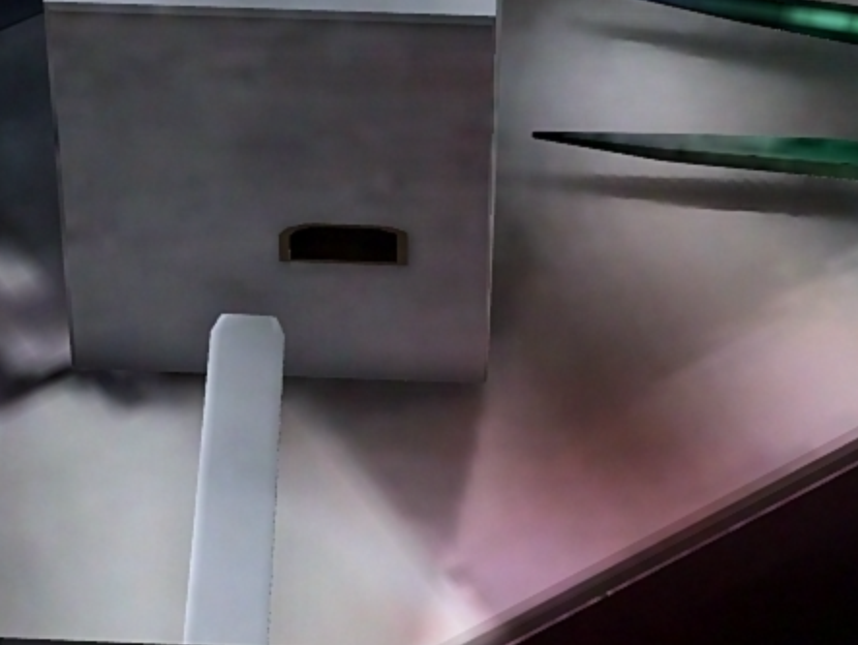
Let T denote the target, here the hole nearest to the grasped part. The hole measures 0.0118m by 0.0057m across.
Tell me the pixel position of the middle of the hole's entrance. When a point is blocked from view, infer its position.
(343, 244)

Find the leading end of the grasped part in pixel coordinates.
(248, 317)

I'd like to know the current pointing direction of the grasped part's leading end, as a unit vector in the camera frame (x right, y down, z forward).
[0.05, -0.92, 0.38]

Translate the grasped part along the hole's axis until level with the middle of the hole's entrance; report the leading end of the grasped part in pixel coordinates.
(253, 255)

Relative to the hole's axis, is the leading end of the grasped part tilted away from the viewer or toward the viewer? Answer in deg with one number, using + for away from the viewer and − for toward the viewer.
-16

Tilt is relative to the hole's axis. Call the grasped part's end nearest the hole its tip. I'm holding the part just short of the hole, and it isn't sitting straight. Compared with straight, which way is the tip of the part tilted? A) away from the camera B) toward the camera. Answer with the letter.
B

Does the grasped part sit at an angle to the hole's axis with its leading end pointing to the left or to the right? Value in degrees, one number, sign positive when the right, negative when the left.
-1

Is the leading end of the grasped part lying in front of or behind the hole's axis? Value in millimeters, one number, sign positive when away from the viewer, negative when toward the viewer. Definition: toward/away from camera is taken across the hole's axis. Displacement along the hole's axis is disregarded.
3.1

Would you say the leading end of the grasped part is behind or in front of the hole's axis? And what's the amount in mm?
Behind, 3.1 mm

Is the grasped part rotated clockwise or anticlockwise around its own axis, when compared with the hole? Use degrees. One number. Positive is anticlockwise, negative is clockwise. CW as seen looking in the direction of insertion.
-1

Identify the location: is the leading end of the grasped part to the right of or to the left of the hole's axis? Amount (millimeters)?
Left, 9.7 mm

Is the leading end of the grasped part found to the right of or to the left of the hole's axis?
Left

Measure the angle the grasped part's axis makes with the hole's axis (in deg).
16°
